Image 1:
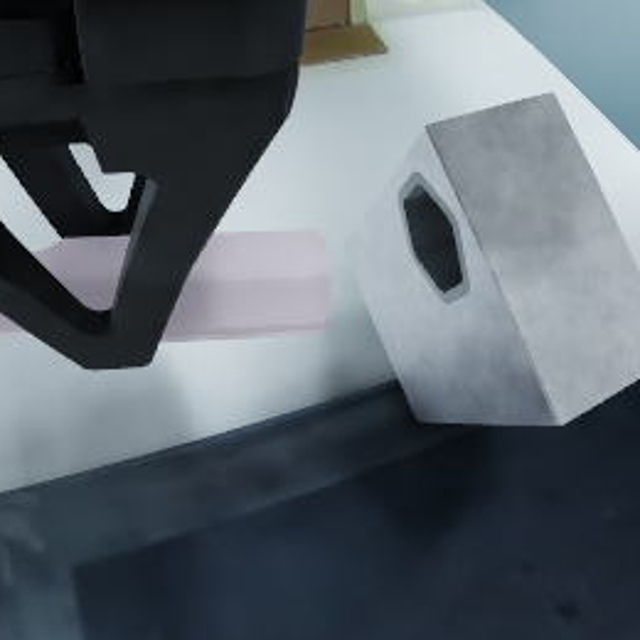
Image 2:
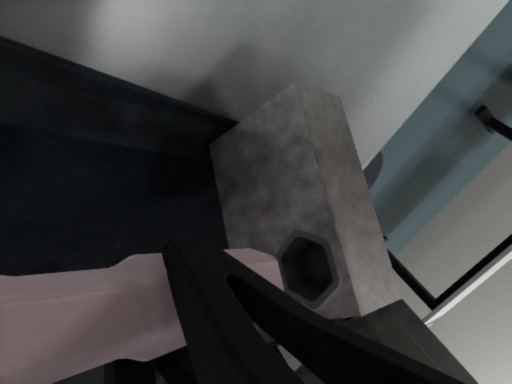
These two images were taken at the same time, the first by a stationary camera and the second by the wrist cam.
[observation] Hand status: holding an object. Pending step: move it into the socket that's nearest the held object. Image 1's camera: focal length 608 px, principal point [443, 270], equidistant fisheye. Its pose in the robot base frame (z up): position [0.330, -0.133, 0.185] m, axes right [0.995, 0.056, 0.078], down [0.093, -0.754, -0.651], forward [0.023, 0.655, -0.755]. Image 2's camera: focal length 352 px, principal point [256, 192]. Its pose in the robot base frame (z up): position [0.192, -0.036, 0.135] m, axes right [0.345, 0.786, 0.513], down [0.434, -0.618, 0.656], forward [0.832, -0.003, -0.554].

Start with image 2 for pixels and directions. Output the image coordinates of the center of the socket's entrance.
[305, 268]
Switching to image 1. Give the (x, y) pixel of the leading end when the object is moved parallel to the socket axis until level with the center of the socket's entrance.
[433, 241]
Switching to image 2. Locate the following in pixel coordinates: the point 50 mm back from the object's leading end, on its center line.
[150, 303]
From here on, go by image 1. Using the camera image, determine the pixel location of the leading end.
[323, 282]
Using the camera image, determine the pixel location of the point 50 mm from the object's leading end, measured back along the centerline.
[84, 293]
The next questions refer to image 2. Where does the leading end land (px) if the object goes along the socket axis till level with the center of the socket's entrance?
[304, 269]
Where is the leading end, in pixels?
[256, 280]
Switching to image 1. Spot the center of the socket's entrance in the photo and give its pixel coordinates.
[431, 239]
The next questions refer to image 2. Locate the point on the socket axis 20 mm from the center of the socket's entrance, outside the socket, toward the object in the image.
[270, 275]
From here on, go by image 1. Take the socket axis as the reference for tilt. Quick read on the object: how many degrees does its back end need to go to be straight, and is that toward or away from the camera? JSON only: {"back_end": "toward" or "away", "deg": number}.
{"back_end": "toward", "deg": 2}
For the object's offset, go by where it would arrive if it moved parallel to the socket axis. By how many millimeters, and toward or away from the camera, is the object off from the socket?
0.6 mm toward the camera.
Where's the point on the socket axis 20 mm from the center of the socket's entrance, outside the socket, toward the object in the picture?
[349, 270]
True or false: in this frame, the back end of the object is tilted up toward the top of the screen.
True
